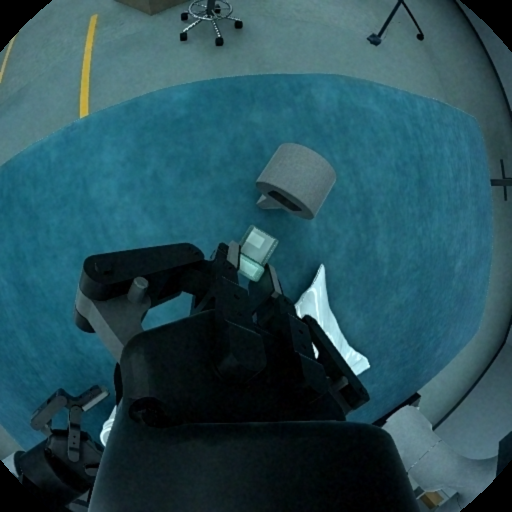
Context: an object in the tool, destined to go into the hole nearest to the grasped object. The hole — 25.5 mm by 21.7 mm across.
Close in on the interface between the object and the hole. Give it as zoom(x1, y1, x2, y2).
zoom(200, 150, 350, 300)
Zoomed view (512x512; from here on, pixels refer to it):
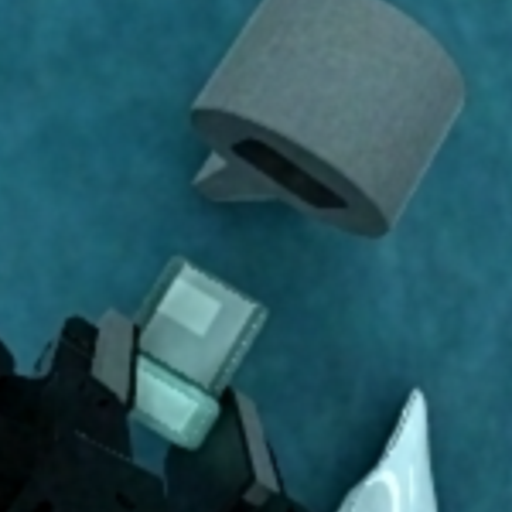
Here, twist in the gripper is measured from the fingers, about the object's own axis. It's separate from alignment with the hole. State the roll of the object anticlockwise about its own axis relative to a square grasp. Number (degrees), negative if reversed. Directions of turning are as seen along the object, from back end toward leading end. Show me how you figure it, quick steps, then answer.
Across its leading end, its midline runs from (174, 258) to (267, 314)
Square in the fingers, that would run from (176, 256) to (263, 314)
So it's rolled about 16° anticlockwise
Answer: 16
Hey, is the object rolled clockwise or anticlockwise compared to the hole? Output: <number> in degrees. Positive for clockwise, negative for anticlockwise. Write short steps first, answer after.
Across its leading end, its midline runs from (174, 258) to (267, 314)
Matched to the hole, that would run from (175, 256) to (263, 314)
So it's rolled about 15° anticlockwise
Answer: -15
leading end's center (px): (220, 286)
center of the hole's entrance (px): (287, 175)
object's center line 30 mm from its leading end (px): (145, 411)
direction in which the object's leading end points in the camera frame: [0.51, -0.86, 0.05]
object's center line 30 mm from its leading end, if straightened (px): (144, 410)
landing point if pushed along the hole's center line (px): (289, 173)
